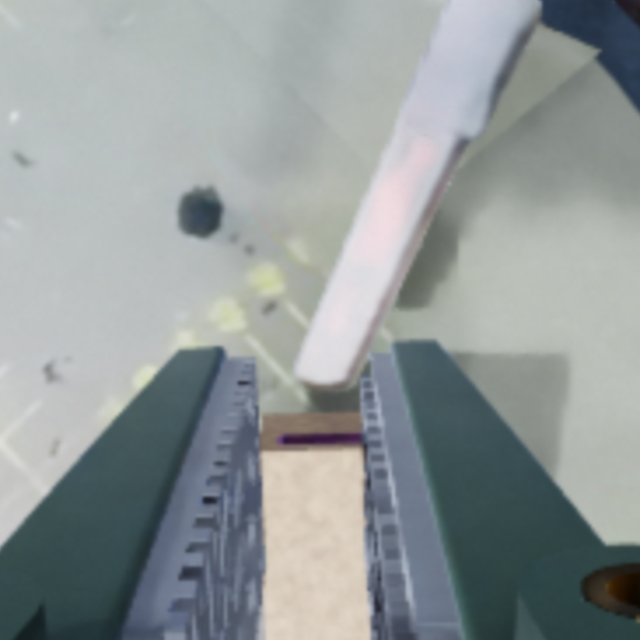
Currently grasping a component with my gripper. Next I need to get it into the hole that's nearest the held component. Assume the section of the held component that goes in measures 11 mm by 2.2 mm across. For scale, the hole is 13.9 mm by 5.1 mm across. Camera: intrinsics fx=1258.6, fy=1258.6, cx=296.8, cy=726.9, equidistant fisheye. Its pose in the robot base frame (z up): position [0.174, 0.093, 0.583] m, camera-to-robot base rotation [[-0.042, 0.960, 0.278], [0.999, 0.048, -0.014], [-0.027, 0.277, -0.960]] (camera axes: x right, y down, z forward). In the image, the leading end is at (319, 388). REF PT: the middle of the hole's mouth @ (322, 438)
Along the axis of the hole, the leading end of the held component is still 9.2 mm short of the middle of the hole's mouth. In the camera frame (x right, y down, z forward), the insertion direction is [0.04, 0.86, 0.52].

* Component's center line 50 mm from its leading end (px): (425, 146)
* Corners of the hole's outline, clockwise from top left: (282, 435), (362, 433), (363, 442), (281, 444)
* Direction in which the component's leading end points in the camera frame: [-0.30, 0.53, 0.80]
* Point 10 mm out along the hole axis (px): (320, 383)
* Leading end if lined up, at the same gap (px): (321, 387)
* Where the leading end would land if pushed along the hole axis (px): (320, 438)

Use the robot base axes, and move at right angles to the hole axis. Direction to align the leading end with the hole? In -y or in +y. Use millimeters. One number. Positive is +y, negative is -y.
0.3

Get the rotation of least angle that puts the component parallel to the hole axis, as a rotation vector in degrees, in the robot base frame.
[7, -24, 20]

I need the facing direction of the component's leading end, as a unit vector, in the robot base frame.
[0.74, -0.28, -0.61]

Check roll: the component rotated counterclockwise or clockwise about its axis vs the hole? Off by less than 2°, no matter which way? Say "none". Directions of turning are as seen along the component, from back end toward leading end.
Counterclockwise

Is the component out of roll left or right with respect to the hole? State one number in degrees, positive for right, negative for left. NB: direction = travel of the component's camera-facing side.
8.7

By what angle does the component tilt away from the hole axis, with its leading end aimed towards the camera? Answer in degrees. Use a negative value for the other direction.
-25.6

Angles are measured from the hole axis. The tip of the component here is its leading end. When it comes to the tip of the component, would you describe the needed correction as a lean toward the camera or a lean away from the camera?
Toward

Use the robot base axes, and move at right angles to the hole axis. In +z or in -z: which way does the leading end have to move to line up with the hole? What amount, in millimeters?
-z, 0.1 mm

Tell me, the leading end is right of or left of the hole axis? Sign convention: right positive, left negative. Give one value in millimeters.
-0.3
